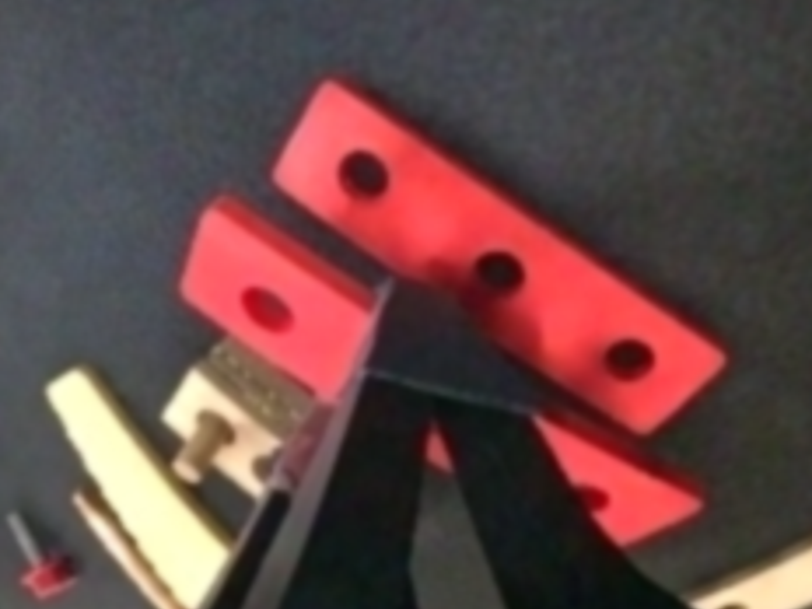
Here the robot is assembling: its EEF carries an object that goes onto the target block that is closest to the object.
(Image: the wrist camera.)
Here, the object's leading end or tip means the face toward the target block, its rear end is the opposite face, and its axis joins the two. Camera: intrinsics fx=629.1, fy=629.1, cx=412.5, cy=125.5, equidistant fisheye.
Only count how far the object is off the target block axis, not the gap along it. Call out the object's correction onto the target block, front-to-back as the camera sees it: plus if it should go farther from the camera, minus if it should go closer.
-14 mm
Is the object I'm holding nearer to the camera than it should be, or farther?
It's farther than it should be.
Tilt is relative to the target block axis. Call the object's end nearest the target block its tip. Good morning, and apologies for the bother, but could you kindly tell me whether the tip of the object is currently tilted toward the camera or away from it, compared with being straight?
Toward
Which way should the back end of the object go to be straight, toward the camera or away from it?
Toward the camera, by 13°.
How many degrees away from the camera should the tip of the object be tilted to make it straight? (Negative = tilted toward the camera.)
13°
